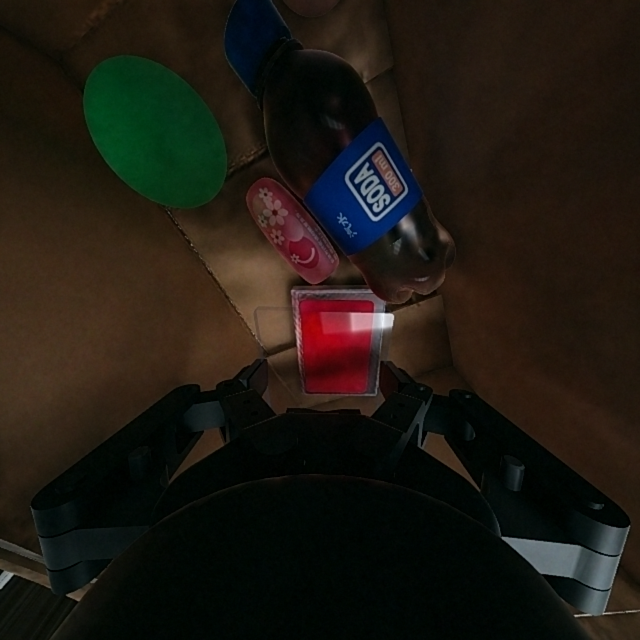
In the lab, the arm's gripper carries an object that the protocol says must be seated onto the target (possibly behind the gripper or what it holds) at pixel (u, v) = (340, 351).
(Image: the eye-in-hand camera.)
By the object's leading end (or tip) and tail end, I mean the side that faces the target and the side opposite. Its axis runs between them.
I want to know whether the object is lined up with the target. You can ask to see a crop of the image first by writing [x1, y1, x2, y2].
[150, 210, 420, 480]
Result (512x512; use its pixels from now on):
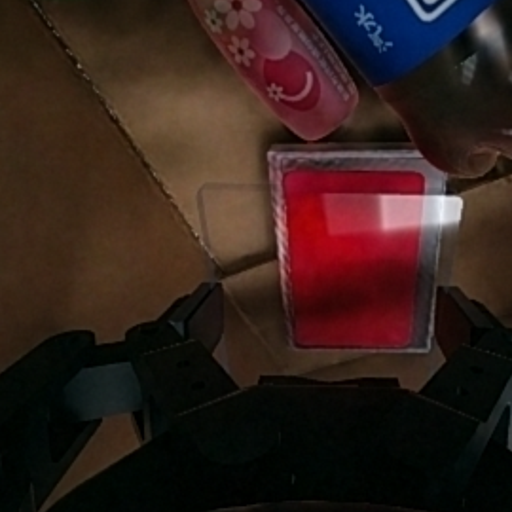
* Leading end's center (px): (330, 334)
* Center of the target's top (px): (360, 268)
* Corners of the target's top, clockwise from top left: (275, 160), (452, 157), (426, 351), (292, 350)
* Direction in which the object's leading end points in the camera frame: [0.02, -0.46, 0.89]
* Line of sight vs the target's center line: 37 degrees
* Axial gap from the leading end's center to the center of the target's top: 52.1 mm
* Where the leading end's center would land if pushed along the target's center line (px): (331, 257)
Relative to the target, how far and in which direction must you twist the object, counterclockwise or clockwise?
Twist it 2° counterclockwise.
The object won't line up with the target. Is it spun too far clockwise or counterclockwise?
It's spun 2° too far clockwise.
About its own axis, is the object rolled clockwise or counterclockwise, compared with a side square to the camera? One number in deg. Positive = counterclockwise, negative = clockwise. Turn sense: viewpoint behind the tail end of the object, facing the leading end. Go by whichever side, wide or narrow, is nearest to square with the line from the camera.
-1
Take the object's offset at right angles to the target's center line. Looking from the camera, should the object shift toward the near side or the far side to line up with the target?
Far side
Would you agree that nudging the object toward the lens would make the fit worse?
Yes
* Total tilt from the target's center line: 0 degrees
